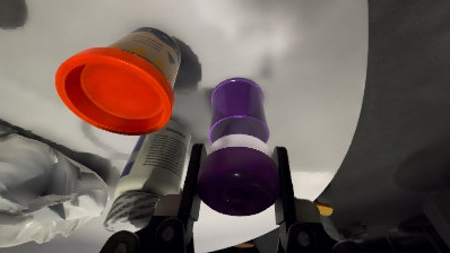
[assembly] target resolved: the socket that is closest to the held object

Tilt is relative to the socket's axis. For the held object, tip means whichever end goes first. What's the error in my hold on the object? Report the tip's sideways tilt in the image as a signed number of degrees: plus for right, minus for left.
4.1°
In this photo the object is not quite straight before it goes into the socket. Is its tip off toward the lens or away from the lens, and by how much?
Away from the lens, 5.5°
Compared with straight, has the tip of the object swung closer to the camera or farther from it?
farther
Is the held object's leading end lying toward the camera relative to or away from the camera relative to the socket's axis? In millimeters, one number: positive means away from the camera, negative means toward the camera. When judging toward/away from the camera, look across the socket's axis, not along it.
-0.1
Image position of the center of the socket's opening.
(239, 137)
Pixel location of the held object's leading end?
(239, 156)
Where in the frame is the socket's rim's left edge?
(210, 138)
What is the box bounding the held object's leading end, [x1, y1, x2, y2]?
[208, 134, 270, 174]
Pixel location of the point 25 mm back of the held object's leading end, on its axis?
(237, 194)
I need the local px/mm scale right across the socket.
1.4
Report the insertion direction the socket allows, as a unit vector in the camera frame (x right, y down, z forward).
[-0.04, -0.63, 0.77]
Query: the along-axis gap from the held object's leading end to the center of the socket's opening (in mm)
15.7 mm
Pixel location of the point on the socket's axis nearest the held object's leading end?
(240, 156)
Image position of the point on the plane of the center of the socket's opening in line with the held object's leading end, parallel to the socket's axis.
(238, 136)
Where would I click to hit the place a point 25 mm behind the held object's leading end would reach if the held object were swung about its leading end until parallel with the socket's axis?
(241, 196)
